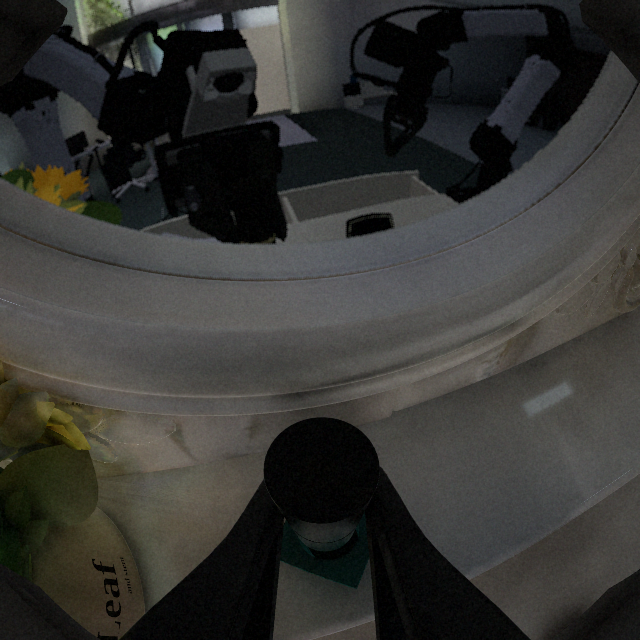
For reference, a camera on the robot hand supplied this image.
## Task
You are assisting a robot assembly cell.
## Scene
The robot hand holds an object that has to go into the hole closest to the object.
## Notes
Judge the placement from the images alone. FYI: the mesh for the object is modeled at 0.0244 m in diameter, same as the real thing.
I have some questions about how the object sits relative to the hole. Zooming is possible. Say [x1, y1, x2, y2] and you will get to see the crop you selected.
[280, 470, 410, 600]
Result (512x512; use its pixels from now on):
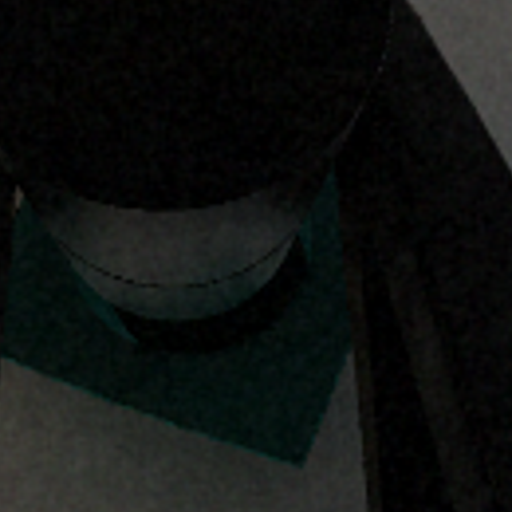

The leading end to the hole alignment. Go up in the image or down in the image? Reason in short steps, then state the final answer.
Leading end at (176,210), hole at (189,240)
Gap along the axis ≈ 1.0 mm
Pushed straight in, it lands at (177,212)
Its miss has a component of 28.4 px up in the image
Scale that way ≈ 8.91 px/mm
Offset = 28.4 / 8.91 = 3.2 mm
Answer: Down

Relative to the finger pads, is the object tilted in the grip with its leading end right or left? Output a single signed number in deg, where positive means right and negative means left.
0

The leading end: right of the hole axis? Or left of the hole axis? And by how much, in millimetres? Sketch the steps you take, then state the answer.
Leading end at (176,210), hole at (189,240)
Gap along the axis ≈ 1.0 mm
Pushed straight in, it lands at (177,212)
Its miss has a component of 11.3 px left
Scale that way ≈ 9.63 px/mm
Offset = 11.3 / 9.63 = 1.2 mm
Answer: Left, 1.2 mm

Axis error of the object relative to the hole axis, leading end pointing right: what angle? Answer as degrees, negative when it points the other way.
-4

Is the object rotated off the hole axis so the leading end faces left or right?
Left

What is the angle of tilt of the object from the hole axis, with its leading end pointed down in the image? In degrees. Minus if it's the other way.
0
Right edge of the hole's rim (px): (311,235)
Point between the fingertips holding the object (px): (175,41)
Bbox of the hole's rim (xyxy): [69, 129, 311, 353]
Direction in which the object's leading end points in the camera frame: [0.02, 0.71, 0.70]
